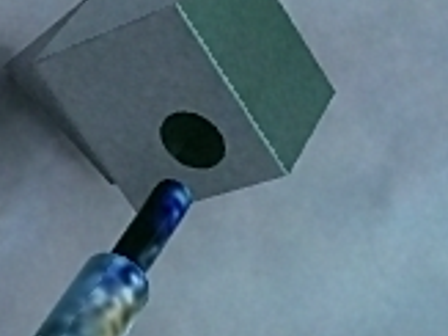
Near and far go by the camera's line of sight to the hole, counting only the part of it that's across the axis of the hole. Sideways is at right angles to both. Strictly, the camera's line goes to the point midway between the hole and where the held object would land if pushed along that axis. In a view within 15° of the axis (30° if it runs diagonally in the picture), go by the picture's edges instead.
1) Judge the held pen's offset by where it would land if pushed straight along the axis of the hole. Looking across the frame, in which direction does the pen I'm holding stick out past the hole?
To the right.
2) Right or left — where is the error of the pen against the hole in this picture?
Right
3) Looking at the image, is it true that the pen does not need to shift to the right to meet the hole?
Yes
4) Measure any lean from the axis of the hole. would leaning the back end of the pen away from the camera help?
no
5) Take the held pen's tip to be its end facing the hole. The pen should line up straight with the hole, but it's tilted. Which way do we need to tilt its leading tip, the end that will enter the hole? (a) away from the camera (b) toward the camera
a
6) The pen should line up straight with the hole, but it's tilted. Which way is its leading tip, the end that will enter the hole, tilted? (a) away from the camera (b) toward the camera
b
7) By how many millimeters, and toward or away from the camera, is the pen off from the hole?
3.2 mm toward the camera.
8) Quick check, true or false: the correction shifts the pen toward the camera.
False
